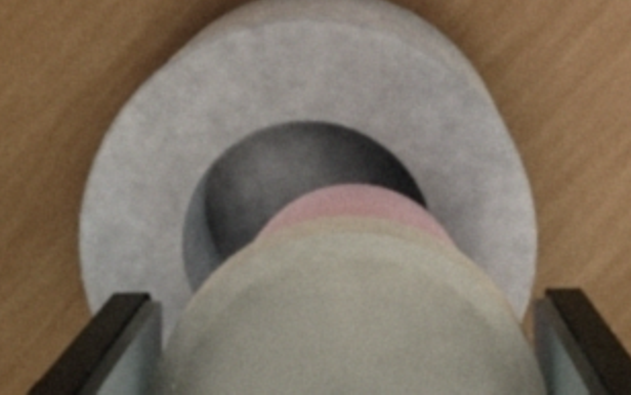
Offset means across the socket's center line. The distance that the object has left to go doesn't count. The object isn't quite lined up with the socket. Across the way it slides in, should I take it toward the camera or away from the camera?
toward
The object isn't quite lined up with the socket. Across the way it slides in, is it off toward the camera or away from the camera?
away
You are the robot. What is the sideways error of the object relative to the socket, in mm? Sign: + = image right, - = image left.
+10.2 mm
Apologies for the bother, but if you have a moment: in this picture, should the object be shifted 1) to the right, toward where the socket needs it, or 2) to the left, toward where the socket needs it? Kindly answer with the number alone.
2
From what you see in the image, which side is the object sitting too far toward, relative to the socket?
The right
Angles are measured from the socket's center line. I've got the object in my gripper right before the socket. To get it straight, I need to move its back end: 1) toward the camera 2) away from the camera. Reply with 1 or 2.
2
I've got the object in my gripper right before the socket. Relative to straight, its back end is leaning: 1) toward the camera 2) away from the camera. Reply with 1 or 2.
1
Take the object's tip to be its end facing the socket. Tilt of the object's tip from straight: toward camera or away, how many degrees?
Away, 6°
